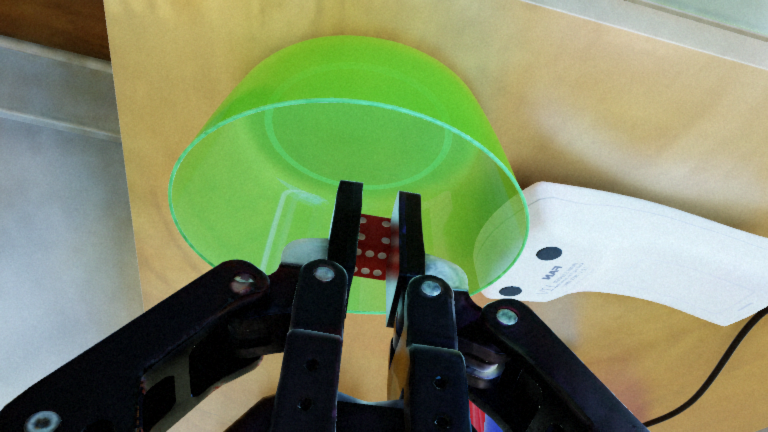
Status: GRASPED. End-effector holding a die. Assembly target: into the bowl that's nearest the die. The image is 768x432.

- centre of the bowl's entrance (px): (349, 232)
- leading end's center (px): (369, 230)
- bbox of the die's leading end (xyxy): [343, 210, 396, 250]
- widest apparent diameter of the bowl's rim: 356 px
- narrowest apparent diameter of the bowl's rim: 206 px
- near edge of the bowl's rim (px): (358, 104)
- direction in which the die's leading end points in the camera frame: [0.02, -0.65, 0.76]
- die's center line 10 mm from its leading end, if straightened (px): (367, 257)

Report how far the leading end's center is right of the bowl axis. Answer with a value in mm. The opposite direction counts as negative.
6.6

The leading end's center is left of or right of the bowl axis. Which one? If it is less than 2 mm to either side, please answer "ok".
right

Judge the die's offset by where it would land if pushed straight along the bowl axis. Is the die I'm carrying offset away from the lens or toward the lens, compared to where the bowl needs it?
It's offset toward the lens.

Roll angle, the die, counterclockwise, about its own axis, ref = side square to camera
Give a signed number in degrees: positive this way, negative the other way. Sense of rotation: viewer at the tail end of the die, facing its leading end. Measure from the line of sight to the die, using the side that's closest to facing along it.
-8

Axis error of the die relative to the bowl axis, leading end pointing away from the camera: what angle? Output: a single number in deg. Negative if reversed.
14

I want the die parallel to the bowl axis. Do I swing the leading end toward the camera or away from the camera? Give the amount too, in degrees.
14° toward

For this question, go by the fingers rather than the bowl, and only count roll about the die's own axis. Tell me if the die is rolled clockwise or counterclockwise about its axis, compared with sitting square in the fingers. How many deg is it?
2° clockwise
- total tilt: 14°
